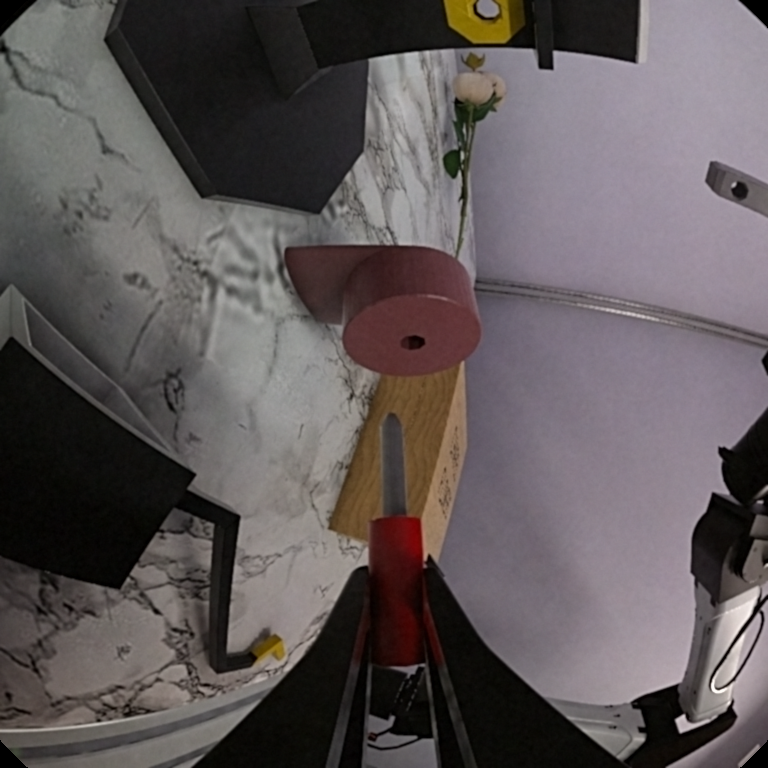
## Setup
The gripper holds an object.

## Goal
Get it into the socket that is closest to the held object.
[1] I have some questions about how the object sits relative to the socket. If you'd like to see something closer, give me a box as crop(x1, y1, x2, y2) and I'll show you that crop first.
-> crop(260, 330, 520, 590)
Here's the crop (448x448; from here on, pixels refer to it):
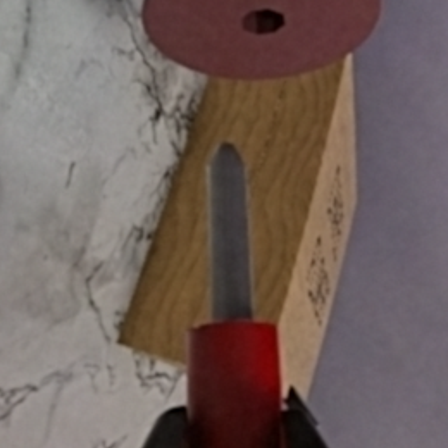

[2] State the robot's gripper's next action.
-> Swing the object's tail end 6° away from the camera, pivoting on its leading end. Shift the object 9.0 mm right and 2.7 mm away from the camera. Then guide it straight in.

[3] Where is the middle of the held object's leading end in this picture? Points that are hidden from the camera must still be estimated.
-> (225, 145)

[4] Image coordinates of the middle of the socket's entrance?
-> (262, 22)

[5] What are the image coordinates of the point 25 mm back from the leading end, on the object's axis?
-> (230, 268)

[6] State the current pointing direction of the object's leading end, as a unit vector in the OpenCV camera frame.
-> [-0.03, -0.83, 0.56]

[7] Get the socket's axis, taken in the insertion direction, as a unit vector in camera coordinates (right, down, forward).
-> [-0.02, -0.88, 0.47]

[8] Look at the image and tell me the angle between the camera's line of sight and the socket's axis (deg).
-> 56

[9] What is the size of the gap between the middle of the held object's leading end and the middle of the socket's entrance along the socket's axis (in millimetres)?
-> 30.1

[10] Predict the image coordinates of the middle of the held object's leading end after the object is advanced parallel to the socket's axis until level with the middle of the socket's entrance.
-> (221, 17)
